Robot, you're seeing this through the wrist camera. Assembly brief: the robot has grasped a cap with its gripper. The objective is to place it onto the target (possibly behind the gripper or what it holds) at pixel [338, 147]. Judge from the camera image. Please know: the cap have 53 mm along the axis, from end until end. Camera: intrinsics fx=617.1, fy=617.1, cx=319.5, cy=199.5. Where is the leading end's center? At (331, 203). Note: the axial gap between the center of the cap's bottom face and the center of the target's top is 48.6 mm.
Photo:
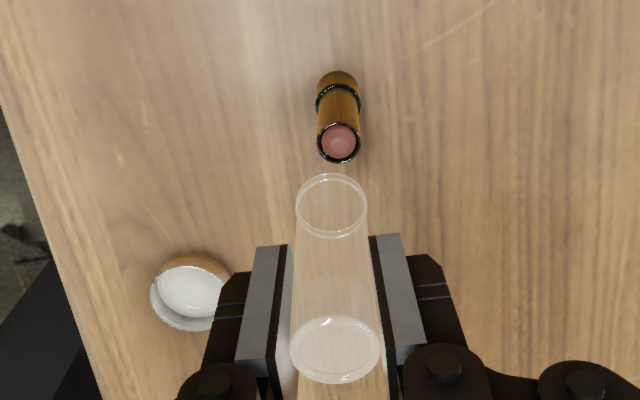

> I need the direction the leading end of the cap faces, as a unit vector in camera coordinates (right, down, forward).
[0.00, -0.52, 0.85]

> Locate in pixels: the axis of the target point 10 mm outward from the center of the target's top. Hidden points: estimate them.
(339, 159)

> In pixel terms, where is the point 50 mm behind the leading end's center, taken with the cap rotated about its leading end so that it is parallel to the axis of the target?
(330, 327)

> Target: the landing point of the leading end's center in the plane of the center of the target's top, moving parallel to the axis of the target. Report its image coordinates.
(331, 135)

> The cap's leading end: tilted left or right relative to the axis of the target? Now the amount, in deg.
left, 1 degree

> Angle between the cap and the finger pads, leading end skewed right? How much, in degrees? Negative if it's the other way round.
+1

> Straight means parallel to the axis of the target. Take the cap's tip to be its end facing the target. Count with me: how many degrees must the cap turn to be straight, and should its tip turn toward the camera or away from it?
5 degrees, away from the camera.

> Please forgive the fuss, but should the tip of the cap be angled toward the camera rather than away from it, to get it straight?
No

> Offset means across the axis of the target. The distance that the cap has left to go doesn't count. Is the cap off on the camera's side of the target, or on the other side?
the camera's side

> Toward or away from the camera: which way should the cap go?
Away from the camera
